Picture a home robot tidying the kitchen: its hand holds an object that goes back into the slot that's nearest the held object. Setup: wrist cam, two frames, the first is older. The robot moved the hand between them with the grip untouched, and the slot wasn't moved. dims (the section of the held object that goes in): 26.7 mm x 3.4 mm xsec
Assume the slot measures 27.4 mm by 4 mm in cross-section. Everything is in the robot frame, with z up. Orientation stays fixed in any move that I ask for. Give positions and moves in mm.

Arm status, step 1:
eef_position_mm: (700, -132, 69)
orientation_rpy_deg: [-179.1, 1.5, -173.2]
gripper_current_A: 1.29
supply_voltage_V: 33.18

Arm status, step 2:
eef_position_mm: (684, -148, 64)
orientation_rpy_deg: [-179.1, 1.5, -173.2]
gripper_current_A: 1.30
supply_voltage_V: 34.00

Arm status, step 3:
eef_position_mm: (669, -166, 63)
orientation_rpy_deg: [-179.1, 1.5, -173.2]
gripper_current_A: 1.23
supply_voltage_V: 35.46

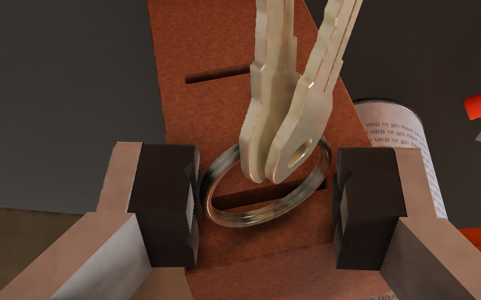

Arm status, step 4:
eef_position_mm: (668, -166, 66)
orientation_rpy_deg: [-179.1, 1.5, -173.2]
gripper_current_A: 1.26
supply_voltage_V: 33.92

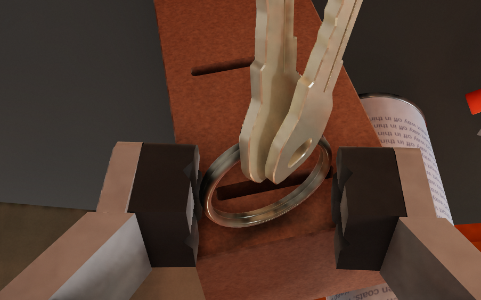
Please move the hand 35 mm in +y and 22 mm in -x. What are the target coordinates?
(646, -131, 66)

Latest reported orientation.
[-179.1, 1.5, -173.2]

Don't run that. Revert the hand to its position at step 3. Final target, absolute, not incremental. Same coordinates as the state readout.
(669, -166, 63)
